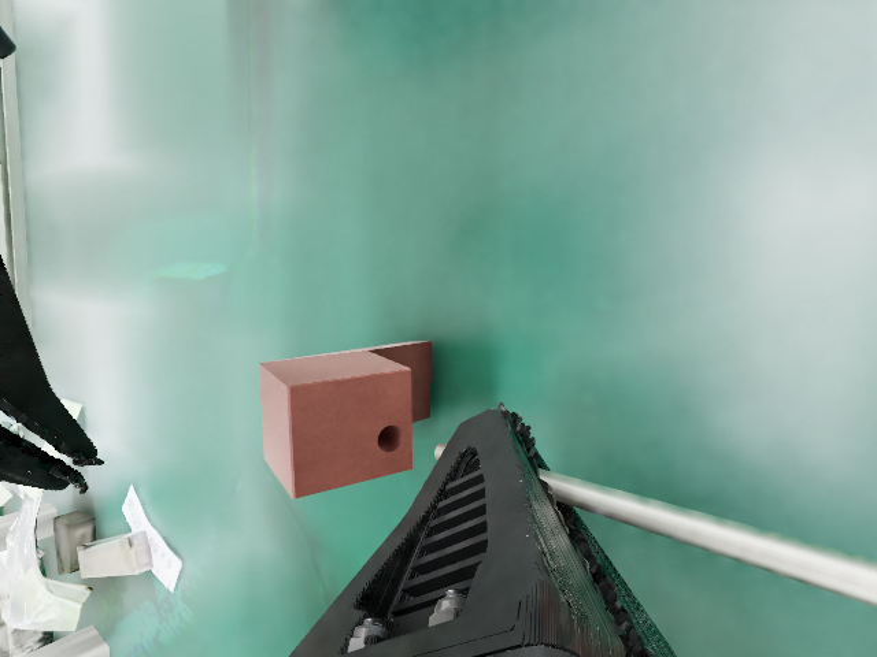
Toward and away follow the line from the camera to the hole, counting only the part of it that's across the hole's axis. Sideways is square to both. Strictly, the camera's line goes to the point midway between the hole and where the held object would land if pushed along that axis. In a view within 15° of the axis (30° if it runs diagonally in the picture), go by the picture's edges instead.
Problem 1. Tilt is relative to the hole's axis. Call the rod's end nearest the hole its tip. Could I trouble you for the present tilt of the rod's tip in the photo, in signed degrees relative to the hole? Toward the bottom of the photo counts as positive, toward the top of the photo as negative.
+8.3°
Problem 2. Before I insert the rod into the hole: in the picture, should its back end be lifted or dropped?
Dropped
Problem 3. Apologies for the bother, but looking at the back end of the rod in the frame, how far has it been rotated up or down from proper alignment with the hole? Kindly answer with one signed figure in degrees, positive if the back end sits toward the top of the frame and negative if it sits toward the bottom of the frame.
+8.3°
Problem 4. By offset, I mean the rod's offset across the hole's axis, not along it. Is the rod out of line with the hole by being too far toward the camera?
No
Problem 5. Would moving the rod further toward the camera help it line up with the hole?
Yes
